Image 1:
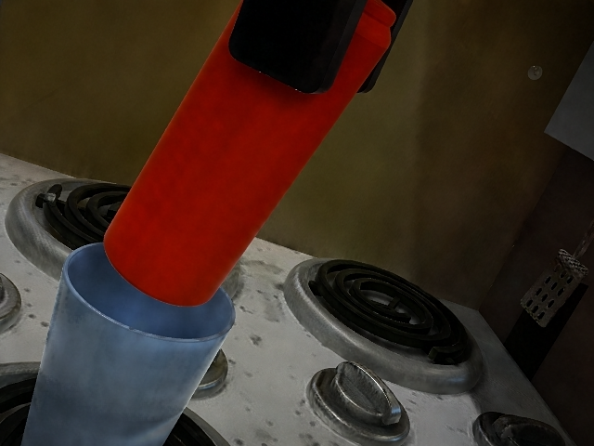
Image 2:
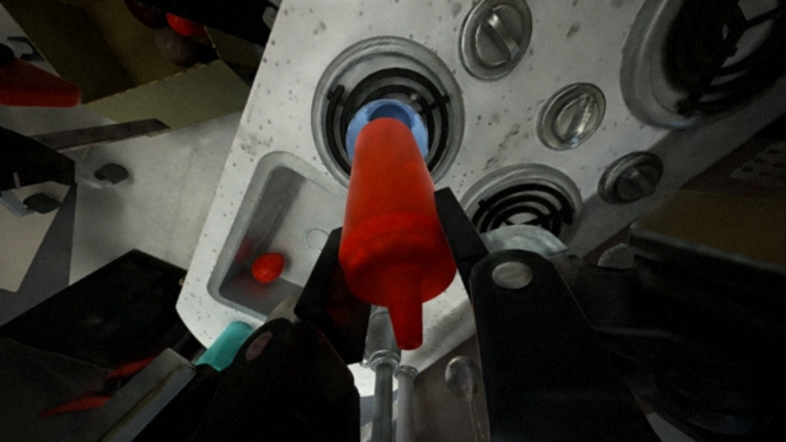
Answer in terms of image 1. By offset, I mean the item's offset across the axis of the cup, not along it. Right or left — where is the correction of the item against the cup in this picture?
Right
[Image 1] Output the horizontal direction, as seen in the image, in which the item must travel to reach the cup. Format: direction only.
right
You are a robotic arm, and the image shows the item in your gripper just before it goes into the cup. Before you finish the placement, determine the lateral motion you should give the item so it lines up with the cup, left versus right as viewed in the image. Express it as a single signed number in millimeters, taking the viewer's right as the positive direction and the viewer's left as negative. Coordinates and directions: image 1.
+1 mm
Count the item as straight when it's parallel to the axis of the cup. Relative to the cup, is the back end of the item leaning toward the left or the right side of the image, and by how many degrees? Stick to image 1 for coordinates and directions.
Toward the right side, 11 degrees
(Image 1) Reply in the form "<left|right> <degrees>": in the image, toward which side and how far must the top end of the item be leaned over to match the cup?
left 11
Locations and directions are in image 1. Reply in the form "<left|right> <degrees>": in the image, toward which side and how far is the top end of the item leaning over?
right 11
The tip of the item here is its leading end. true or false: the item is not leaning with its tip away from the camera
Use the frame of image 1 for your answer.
false
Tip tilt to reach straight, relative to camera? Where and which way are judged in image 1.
5° toward the camera.
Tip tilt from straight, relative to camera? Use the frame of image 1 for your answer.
5° away from the camera.
